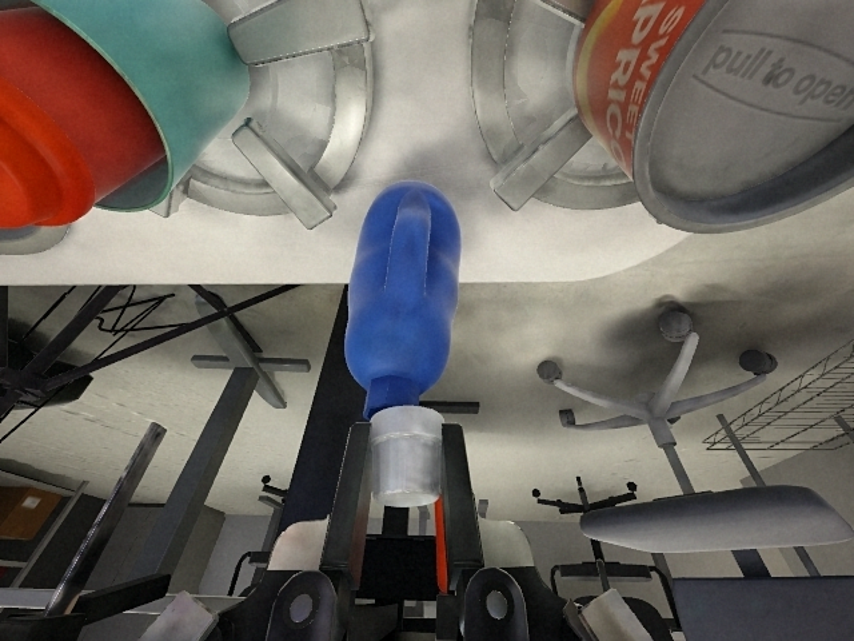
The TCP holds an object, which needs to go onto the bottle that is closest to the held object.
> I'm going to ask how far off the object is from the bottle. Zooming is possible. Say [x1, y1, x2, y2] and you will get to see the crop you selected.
[320, 330, 520, 530]
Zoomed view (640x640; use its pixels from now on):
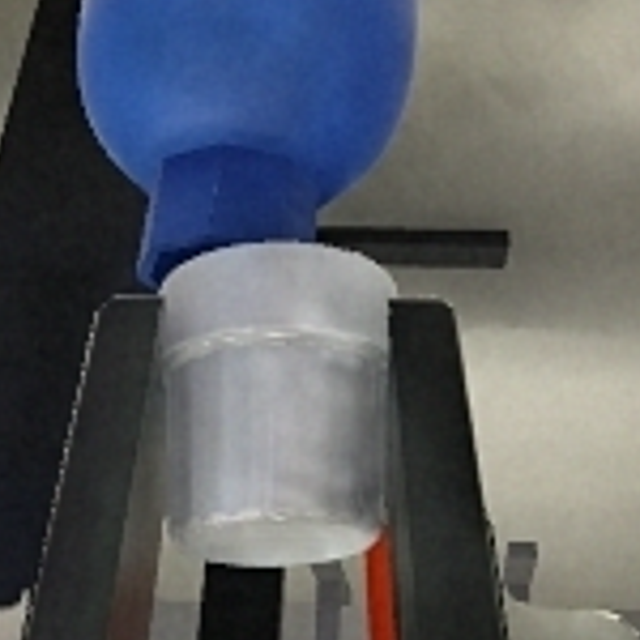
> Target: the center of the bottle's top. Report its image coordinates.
[224, 278]
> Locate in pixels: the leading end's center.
[279, 292]
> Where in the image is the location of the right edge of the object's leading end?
[395, 295]
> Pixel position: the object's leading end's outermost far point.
[272, 338]
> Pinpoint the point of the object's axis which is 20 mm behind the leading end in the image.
[275, 502]
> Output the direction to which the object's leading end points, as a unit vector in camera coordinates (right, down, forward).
[-0.02, -0.75, 0.66]
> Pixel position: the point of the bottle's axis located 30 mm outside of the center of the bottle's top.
[190, 593]
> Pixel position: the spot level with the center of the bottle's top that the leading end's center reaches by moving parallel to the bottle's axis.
[281, 262]
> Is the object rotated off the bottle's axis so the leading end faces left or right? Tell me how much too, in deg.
left, 3°
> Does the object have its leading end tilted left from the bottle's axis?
yes
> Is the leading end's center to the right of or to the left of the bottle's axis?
right
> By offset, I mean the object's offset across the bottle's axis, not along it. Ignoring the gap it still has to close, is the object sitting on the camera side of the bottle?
Yes
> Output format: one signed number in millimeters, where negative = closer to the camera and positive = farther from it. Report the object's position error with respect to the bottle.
-4.9
